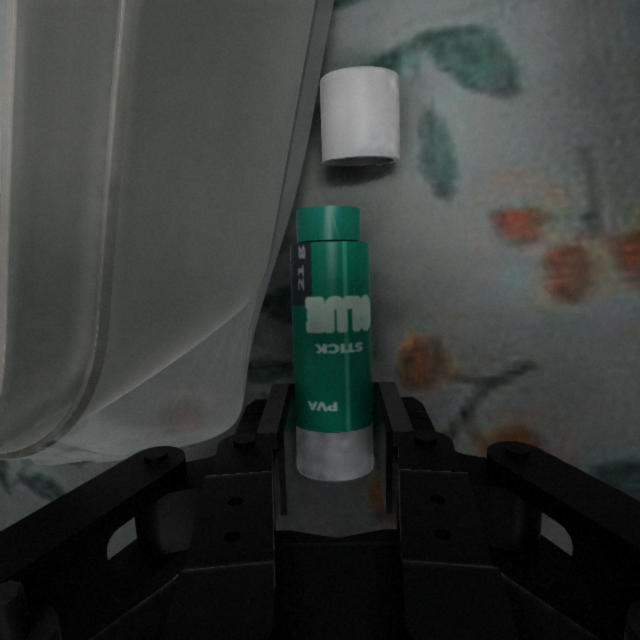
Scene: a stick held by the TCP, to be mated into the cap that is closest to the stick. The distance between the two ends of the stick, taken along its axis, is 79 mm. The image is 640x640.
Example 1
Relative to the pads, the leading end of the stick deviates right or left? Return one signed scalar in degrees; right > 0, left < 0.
0
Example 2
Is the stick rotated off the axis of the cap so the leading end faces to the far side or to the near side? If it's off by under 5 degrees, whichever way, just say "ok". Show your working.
Leading end at (328, 210)
50 mm back along its center line: (332, 374)
If it were straight, that would be at (333, 370)
The difference has a component of 5.2 px to the near side
At about 0.89 px/mm, that's 5.2 / 0.89 = 5.8 mm
Its rear end leans asin(5.8 / 50) = 7° that way, so its leading end points to the far side
Answer: Far side
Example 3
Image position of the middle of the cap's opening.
(360, 161)
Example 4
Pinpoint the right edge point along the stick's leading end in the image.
(360, 209)
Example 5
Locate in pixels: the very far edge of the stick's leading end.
(329, 214)
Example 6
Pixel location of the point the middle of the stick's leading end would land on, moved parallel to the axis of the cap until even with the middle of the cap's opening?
(326, 158)
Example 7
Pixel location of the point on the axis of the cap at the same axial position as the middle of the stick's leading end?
(361, 210)
